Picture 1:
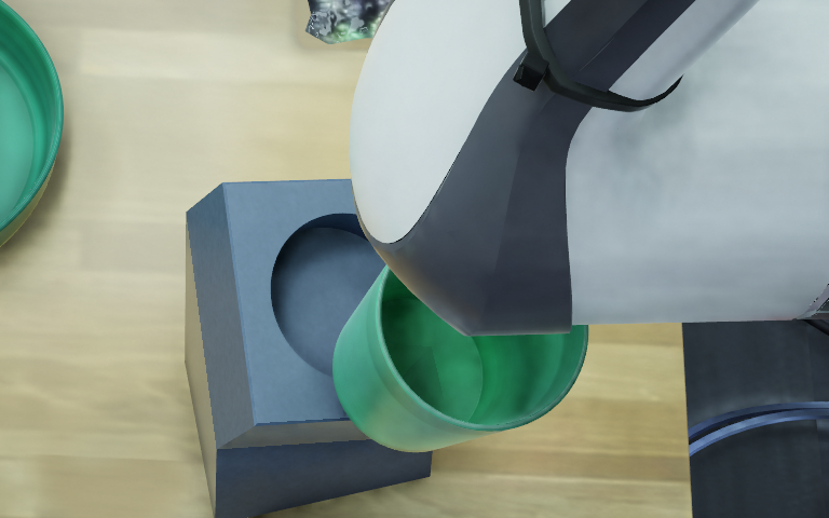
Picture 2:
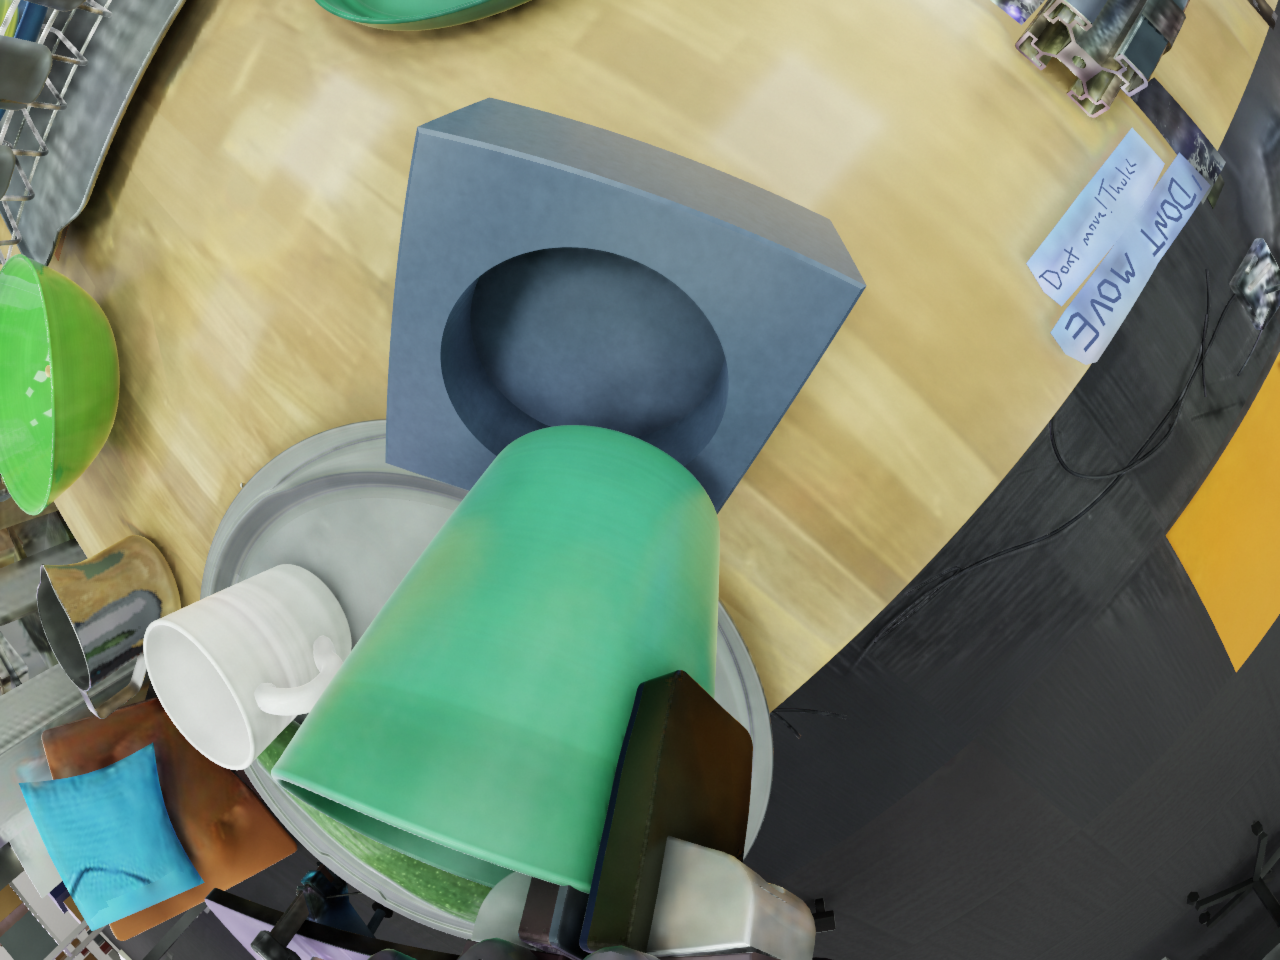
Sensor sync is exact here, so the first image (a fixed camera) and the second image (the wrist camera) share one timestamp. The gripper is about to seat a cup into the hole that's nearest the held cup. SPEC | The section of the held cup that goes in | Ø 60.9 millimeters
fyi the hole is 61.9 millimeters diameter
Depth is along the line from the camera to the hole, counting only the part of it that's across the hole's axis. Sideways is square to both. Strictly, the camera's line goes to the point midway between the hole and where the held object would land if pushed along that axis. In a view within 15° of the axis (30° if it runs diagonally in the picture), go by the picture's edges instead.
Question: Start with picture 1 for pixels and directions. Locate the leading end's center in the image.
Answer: (409, 373)

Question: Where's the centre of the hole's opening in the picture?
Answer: (352, 297)

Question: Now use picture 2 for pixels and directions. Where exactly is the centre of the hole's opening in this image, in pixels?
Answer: (579, 385)

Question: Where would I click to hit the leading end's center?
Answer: (601, 517)

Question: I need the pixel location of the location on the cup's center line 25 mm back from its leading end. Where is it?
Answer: (571, 600)

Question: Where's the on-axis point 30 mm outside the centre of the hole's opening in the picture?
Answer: (546, 487)

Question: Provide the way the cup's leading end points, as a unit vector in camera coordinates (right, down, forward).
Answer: [0.21, -0.67, 0.71]

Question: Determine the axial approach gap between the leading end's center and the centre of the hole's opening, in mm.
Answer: 6.4 mm

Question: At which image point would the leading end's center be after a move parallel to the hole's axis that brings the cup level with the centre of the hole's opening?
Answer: (605, 497)

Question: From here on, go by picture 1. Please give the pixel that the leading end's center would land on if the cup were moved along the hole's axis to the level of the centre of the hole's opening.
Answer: (402, 377)

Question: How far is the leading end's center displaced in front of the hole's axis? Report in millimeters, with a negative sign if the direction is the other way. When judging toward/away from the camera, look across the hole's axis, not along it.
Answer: 0.0

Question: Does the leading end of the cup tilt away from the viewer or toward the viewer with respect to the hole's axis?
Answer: away

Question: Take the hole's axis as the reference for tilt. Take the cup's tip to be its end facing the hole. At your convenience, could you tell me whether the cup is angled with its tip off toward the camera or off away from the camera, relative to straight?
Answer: Away
